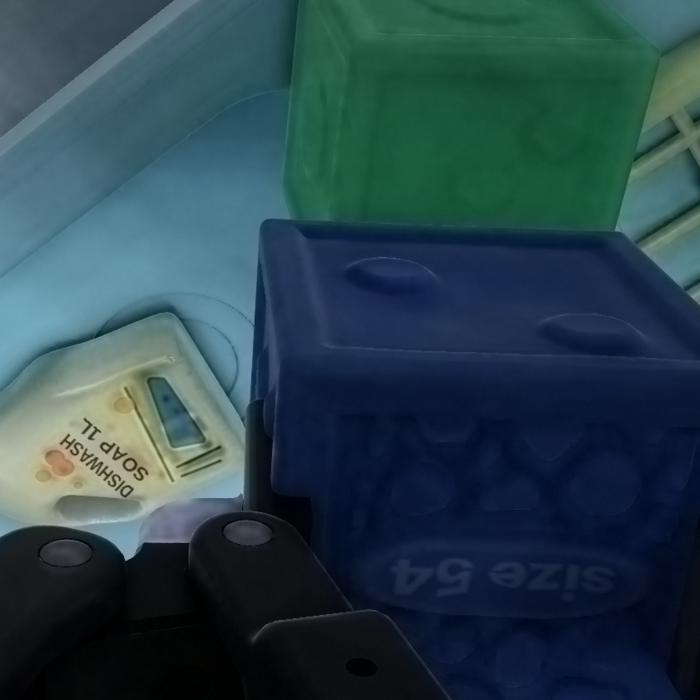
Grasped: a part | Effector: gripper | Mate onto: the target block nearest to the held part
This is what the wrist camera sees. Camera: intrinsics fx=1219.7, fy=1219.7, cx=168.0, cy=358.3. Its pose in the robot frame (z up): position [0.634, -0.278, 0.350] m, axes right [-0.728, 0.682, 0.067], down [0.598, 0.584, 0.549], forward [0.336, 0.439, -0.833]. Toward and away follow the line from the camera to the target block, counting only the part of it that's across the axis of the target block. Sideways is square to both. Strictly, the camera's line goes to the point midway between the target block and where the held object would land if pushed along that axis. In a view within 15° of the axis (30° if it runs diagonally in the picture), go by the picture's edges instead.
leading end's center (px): (422, 387)
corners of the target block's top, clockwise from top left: (354, 42), (668, 48), (594, 320), (318, 320)
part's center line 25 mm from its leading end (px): (450, 464)
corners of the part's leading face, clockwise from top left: (259, 215), (626, 228), (568, 541), (241, 528)
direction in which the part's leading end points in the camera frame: [0.04, -0.40, 0.92]
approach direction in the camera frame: [-0.07, -0.55, 0.83]
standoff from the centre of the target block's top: 44.1 mm
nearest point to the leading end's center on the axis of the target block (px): (565, 319)
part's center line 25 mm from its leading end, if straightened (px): (465, 490)
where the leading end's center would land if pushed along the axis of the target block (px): (365, 252)

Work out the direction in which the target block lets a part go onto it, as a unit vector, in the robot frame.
[0.00, 0.00, -1.00]

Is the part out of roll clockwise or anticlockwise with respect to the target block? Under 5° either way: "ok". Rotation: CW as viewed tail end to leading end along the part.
ok

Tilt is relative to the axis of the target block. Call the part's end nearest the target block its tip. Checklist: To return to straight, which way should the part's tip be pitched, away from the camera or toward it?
The tip should be pitched 11° toward the camera.

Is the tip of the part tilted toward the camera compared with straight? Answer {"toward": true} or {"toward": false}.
{"toward": false}

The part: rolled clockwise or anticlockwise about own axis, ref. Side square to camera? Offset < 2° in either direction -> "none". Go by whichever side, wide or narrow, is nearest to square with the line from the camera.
clockwise

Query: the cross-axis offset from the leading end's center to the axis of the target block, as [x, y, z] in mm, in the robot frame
[-22.9, 5.6, 0.0]

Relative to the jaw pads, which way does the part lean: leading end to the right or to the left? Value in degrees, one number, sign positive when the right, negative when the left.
-1

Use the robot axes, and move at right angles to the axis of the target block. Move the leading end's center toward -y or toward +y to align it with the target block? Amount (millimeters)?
+y, 5.6 mm
